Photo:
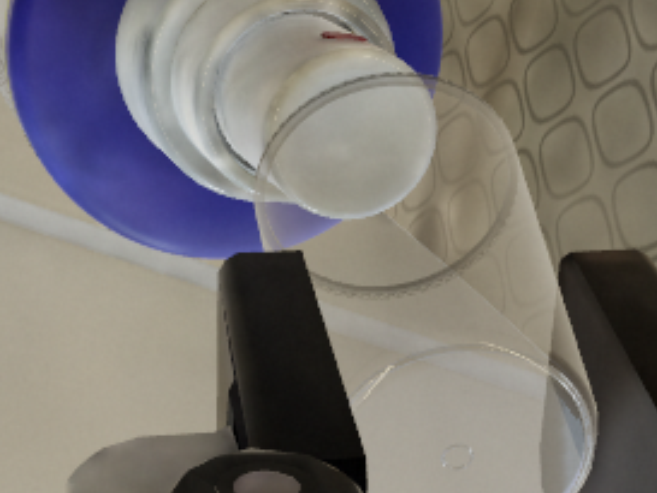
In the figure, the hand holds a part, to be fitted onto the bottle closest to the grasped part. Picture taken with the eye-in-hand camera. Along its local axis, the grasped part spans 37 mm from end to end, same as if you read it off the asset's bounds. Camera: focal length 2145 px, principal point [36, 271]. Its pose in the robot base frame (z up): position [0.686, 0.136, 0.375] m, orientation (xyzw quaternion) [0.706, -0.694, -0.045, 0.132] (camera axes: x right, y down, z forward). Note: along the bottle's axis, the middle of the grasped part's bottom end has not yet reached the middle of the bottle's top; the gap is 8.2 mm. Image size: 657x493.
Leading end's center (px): [385, 187]
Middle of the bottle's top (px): [353, 135]
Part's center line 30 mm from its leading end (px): [442, 399]
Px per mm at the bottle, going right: 10.8
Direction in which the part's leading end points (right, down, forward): [-0.01, -0.57, 0.82]
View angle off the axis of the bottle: 19°
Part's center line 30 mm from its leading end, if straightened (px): [498, 272]
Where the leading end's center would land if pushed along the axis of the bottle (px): [360, 167]

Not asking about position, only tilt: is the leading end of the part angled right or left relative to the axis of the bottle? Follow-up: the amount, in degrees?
Right, 6°

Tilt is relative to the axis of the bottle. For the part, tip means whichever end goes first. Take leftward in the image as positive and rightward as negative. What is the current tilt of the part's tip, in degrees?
-6°

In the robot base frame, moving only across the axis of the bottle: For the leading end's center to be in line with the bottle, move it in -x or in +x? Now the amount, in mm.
+x, 3.0 mm

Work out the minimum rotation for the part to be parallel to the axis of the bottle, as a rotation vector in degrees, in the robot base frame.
[5, 20, 0]

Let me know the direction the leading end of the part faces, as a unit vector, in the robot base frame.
[0.35, -0.09, -0.93]

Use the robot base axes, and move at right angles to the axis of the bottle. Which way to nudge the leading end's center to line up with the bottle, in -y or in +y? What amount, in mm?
+y, 0.9 mm

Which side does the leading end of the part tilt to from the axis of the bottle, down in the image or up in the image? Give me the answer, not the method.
Up

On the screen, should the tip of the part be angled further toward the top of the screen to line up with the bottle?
No

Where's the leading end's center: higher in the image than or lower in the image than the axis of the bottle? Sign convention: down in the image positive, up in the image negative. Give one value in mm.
+3.0

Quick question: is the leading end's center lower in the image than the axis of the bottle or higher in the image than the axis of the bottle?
Lower
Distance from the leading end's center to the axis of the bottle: 3.1 mm
